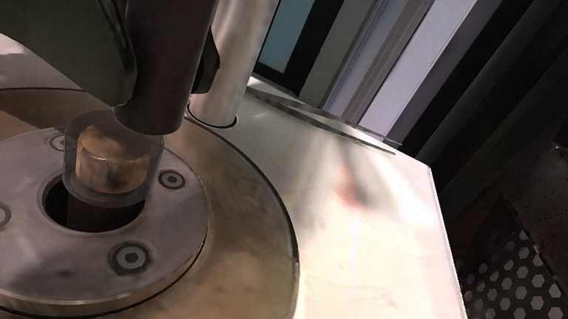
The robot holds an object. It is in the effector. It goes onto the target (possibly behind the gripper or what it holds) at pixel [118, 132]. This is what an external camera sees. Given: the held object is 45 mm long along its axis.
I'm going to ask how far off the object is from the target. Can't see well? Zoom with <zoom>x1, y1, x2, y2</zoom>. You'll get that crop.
<zoom>10, 0, 270, 260</zoom>
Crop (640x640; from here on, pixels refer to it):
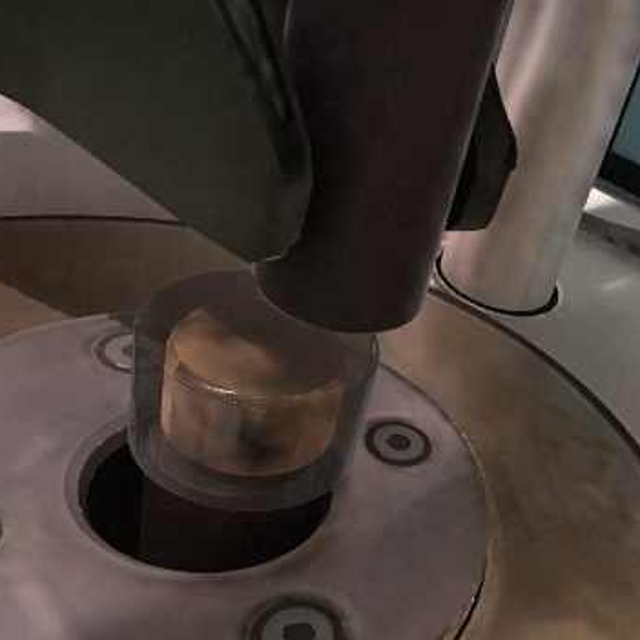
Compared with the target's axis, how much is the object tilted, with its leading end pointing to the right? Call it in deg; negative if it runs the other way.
0
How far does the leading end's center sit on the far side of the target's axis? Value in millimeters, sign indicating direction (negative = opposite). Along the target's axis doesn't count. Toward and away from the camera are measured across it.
1.8
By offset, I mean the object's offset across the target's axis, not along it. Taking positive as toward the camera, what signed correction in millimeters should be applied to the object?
+1.8 mm
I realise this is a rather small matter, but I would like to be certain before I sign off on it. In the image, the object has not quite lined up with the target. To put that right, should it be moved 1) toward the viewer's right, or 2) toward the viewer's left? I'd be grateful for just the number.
2
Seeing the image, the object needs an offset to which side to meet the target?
The left
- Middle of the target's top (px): (266, 326)
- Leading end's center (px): (340, 287)
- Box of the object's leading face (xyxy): [251, 242, 421, 337]
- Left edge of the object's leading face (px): (250, 269)
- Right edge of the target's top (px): (381, 347)
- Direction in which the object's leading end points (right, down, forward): [-0.39, 0.75, 0.54]
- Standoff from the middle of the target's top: 5.8 mm
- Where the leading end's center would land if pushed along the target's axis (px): (331, 329)
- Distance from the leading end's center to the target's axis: 6.8 mm
